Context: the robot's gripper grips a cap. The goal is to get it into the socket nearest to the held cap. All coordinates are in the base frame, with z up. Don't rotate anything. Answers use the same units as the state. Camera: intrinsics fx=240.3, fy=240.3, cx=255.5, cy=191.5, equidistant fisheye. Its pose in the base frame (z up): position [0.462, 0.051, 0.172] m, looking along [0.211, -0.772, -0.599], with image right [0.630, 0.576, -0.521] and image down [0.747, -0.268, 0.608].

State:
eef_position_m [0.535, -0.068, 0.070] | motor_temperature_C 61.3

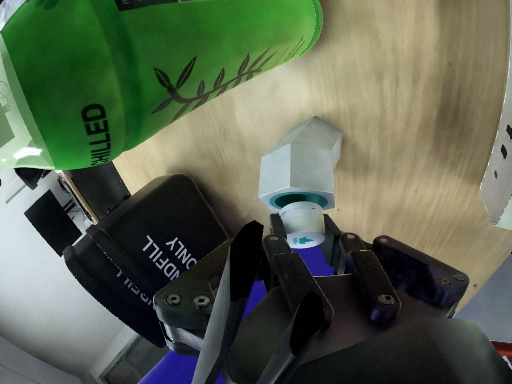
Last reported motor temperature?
61.3 C
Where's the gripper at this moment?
[0.535, -0.068, 0.070]
